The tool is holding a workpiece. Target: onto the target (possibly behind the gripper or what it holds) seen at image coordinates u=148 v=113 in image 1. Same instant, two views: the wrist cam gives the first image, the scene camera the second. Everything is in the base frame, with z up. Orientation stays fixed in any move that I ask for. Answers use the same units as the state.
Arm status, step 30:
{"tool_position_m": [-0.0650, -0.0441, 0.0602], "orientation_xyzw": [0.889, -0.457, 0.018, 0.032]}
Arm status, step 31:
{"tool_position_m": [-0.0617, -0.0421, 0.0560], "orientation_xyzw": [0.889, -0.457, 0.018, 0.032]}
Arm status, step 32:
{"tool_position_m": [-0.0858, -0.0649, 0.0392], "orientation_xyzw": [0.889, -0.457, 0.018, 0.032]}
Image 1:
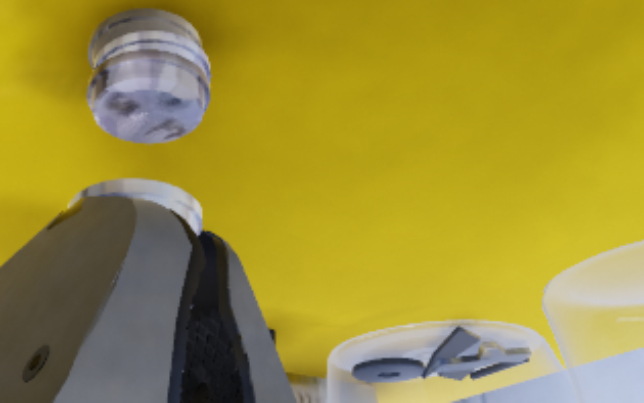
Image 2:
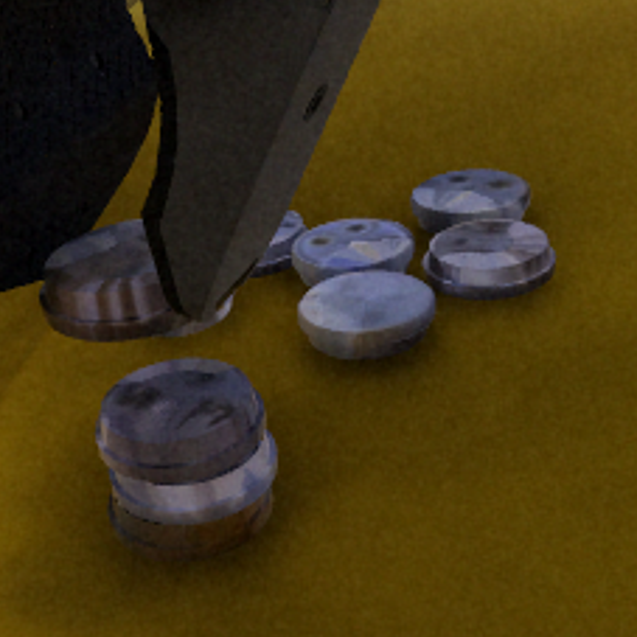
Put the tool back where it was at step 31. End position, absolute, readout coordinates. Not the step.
[-0.0617, -0.0421, 0.0560]

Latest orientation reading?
[0.889, -0.457, 0.018, 0.032]

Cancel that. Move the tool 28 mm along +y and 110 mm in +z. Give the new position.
[-0.0858, -0.0369, 0.1492]
